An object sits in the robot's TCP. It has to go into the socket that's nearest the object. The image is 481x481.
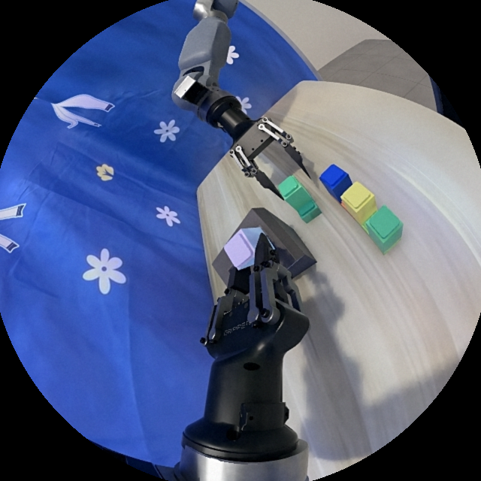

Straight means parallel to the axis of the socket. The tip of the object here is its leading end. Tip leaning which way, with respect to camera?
Away from the camera.
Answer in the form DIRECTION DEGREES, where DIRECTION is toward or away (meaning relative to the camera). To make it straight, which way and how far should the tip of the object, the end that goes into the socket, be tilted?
toward 4
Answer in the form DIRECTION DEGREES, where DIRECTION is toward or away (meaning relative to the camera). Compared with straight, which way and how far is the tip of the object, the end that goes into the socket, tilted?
away 4
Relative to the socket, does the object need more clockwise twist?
No.
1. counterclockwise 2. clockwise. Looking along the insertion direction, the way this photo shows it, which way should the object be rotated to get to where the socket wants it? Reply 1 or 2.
1
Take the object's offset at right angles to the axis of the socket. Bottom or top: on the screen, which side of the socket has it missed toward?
top
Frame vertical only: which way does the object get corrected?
Toward the bottom
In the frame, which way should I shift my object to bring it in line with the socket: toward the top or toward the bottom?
bottom
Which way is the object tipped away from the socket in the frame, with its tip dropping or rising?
dropping
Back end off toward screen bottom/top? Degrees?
Toward screen top, 3°
